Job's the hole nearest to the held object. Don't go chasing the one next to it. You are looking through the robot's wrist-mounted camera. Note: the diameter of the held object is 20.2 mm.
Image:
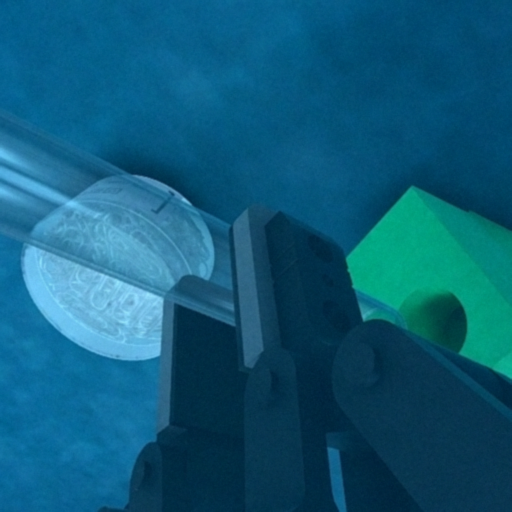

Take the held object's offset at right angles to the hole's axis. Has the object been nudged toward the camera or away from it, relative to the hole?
Away from it

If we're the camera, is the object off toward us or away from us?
away from us

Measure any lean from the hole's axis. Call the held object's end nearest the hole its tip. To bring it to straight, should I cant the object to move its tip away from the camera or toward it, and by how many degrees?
Tip away from the camera, 6.3°

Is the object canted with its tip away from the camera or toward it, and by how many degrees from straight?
Tip toward the camera, 6.3°

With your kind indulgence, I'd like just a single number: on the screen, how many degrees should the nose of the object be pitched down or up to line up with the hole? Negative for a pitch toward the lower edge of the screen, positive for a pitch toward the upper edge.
+10.1°

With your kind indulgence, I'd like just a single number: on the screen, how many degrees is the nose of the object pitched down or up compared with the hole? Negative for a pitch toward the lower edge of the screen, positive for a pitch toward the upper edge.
-10.1°

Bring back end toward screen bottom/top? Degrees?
Toward screen bottom, 10.1°

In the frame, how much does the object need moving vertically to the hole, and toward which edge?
6.6 mm, toward the top edge
